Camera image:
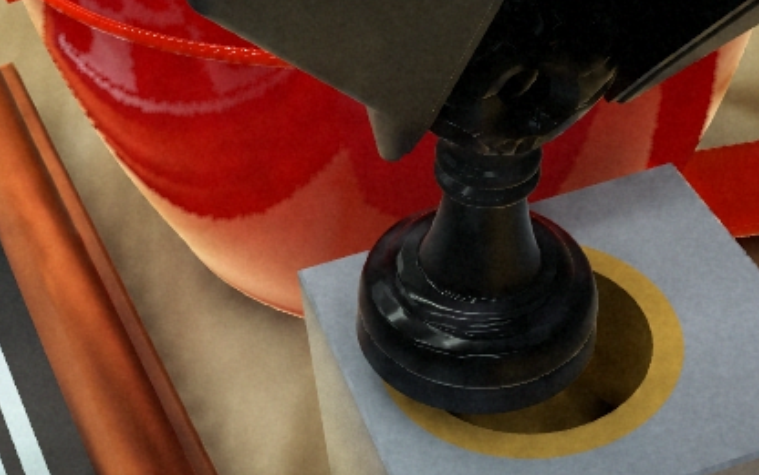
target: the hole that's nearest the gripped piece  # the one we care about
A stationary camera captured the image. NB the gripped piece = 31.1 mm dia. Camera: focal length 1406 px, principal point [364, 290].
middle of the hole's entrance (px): [528, 340]
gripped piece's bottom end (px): [475, 325]
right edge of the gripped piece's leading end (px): [596, 327]
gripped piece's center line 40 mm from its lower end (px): [490, 72]
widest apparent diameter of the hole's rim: 247 px
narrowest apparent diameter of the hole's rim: 175 px
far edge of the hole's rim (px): [523, 257]
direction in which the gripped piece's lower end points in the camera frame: [0.02, 0.71, 0.70]
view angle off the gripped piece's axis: 44°
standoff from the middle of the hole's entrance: 2.1 mm
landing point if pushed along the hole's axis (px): [476, 336]
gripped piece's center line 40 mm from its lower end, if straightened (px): [462, 68]

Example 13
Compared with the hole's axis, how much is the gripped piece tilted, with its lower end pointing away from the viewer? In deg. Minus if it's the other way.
+1

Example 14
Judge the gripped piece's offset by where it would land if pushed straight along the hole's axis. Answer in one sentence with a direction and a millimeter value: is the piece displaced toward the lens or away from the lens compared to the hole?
It is displaced 1.0 mm away from the lens.

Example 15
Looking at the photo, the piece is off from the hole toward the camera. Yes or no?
No

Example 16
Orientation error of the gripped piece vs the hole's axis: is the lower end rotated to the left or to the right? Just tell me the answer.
left

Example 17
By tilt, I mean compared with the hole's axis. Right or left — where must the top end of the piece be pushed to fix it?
It must be pushed to the left.

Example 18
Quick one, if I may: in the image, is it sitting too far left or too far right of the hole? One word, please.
left

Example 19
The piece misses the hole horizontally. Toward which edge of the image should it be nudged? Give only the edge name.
right

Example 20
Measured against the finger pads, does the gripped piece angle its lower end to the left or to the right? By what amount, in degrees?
left, 3°
